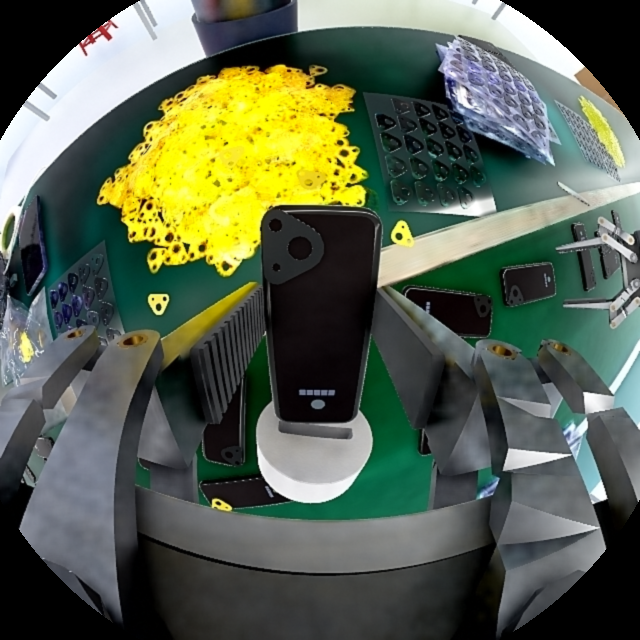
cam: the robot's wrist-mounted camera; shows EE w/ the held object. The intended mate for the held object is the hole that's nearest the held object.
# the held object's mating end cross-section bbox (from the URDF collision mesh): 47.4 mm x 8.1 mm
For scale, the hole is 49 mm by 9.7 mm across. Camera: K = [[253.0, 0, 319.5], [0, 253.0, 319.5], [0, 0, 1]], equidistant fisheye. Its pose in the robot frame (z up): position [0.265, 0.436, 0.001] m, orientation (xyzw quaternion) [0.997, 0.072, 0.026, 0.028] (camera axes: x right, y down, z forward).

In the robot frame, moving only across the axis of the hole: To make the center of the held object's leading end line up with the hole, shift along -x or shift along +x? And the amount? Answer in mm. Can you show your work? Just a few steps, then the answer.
Move right ≈ 1.4 mm, along [0.99, -0.07, 0.14]
Move to the far side ≈ 5.0 mm, along [0.16, 0.45, -0.88]
x: 1.4 × 0.99 + 5.0 × 0.16 = 2.2 mm
=> +x, 2.2 mm
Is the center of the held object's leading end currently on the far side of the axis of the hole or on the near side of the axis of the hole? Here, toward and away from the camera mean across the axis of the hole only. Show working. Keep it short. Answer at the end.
Leading end at [316, 420], hole at [315, 431]
Gap along the axis ≈ 18.0 mm
Pushed straight in, it lands at [312, 436]
Its miss has a component of 6.3 px to the near side
Scale that way ≈ 1.25 px/mm
Offset = 6.3 / 1.25 = 5.0 mm
=> near side
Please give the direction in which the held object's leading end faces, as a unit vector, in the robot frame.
[0.13, -0.91, -0.39]
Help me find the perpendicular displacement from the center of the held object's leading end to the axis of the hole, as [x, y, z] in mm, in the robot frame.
[2.1, 2.2, -4.2]
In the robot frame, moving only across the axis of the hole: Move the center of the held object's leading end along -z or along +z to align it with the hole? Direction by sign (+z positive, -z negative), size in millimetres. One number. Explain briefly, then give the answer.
Move right ≈ 1.4 mm, along [0.99, -0.07, 0.14]
Move to the far side ≈ 5.0 mm, along [0.16, 0.45, -0.88]
z: 1.4 × 0.14 + 5.0 × -0.88 = -4.2 mm
=> -4.2
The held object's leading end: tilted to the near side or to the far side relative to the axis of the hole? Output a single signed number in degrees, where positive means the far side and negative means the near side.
-3
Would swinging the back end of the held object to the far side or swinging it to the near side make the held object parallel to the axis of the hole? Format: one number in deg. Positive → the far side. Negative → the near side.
-3
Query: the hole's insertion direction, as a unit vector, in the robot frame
[0.00, -0.89, -0.46]
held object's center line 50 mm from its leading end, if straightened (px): [331, 355]
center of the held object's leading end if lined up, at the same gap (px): [319, 414]
